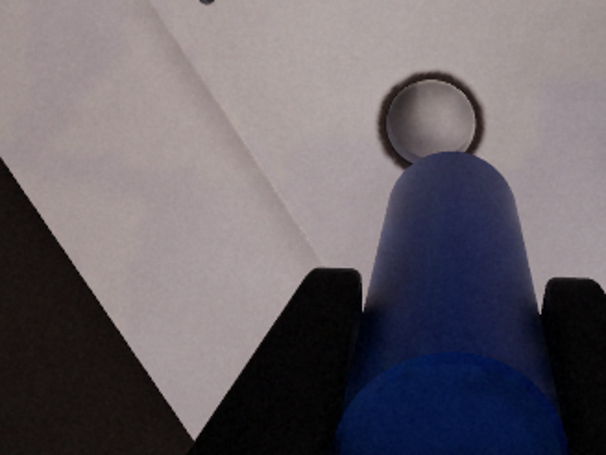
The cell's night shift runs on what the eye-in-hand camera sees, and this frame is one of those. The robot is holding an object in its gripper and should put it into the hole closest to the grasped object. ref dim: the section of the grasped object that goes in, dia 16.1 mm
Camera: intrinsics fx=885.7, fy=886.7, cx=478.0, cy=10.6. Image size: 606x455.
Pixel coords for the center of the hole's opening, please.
[430, 124]

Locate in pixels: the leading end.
[452, 214]

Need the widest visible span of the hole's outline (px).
90

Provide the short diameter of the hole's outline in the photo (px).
88

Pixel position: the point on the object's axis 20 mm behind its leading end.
[452, 284]

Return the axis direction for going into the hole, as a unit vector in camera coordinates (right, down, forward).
[-0.03, -0.09, 1.00]

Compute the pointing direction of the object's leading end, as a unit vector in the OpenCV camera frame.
[-0.03, -0.11, 0.99]

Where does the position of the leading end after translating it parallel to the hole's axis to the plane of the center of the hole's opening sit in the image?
[452, 101]

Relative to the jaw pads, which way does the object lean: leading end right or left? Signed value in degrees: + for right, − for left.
1

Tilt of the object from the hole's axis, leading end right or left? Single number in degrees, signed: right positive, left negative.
0

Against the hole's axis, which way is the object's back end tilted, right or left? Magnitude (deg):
0 deg

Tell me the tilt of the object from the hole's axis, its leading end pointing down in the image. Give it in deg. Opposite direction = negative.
-1

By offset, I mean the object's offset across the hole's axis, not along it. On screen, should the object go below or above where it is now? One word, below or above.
below

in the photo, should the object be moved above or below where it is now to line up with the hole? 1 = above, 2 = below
2
